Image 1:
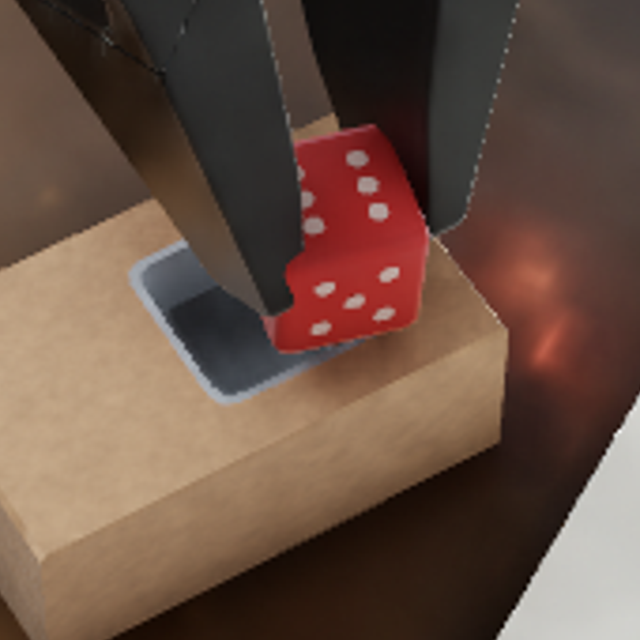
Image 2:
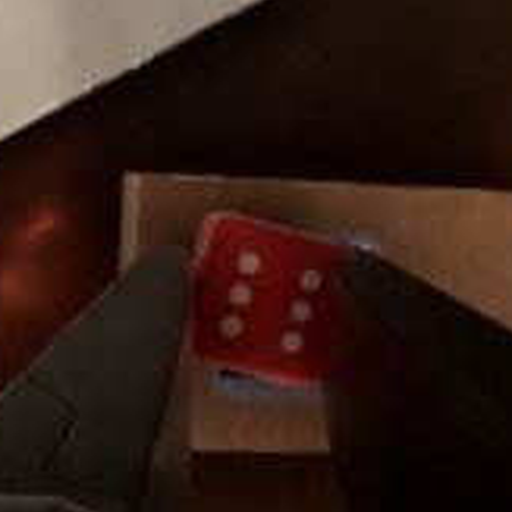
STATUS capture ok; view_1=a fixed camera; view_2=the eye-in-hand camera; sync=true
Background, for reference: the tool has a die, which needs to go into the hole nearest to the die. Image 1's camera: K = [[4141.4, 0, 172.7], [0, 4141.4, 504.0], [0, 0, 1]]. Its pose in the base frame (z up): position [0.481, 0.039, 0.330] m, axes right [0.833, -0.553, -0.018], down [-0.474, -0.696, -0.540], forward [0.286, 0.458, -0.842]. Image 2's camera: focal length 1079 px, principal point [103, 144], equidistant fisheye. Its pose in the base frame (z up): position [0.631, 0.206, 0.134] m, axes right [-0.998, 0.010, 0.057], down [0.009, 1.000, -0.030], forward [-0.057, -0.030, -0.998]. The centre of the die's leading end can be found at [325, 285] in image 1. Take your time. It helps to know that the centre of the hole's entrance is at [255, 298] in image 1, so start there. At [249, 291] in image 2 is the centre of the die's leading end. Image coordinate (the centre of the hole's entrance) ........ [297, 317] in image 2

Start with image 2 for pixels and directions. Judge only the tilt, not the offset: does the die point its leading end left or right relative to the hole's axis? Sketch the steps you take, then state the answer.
Leading end at [249, 291]
10 mm back along its center line: [264, 299]
If it were straight, that would be at [269, 301]
The difference has a component of 4.8 px left
At about 10.12 px/mm, that's 4.8 / 10.12 = 0.5 mm
Its tail end leans asin(0.5 / 10) = 3° that way, so its leading end points right
So: Right
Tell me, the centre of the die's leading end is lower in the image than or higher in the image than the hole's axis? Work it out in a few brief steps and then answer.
Leading end at [249, 291], hole at [297, 317]
Gap along the axis ≈ 1.3 mm
Pushed straight in, it lands at [247, 289]
Its miss has a component of 28.7 px up in the image
Scale that way ≈ 9.24 px/mm
Offset = 28.7 / 9.24 = 3.1 mm
So: Higher
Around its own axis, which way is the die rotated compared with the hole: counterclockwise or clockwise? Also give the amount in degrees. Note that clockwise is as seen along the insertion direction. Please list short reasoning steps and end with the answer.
Across its leading end, its midline runs from [230, 355] to [267, 226]
Matched to the hole, that would run from [245, 357] to [252, 224]
So it's rolled about 13° clockwise
So: Clockwise, 13°
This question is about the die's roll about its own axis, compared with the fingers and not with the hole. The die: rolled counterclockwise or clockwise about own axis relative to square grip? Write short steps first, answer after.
Across its leading end, its midline runs from [230, 355] to [267, 226]
Square in the fingers, that would run from [249, 357] to [248, 224]
So it's rolled about 17° clockwise
So: Clockwise
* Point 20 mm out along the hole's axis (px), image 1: [255, 165]
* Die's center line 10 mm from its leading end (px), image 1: [332, 219]
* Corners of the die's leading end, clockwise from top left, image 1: [228, 242], [373, 209], [422, 329], [275, 363]
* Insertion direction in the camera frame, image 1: [0.02, 0.54, 0.84]
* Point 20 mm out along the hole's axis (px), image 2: [349, 345]
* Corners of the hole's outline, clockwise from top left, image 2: [226, 237], [375, 242], [365, 393], [217, 391]
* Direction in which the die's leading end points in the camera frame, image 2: [-0.01, 0.05, 1.00]
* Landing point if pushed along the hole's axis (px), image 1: [325, 293]
